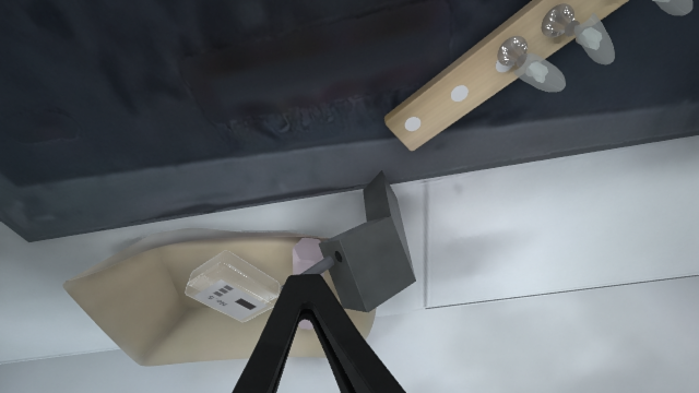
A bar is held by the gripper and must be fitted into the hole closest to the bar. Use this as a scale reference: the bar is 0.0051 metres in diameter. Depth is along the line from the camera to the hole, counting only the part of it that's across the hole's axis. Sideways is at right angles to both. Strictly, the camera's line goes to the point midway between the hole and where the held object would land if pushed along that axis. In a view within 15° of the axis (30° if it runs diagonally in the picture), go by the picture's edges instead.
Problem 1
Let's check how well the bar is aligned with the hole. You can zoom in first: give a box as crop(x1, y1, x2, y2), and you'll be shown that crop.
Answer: crop(260, 220, 370, 330)
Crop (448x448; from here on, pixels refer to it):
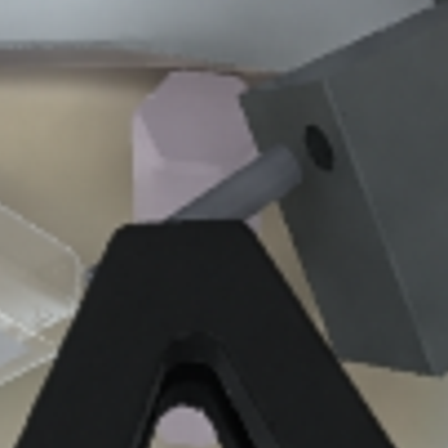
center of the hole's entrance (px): [318, 148]
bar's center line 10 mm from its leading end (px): [221, 209]
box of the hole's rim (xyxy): [303, 124, 334, 172]
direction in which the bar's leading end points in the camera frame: [0.72, -0.39, 0.57]
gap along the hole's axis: 2.1 mm
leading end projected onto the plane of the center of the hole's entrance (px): [303, 156]
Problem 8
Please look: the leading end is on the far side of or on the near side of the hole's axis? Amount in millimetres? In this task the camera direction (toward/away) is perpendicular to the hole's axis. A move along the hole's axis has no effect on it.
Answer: 4.3 mm to the far side
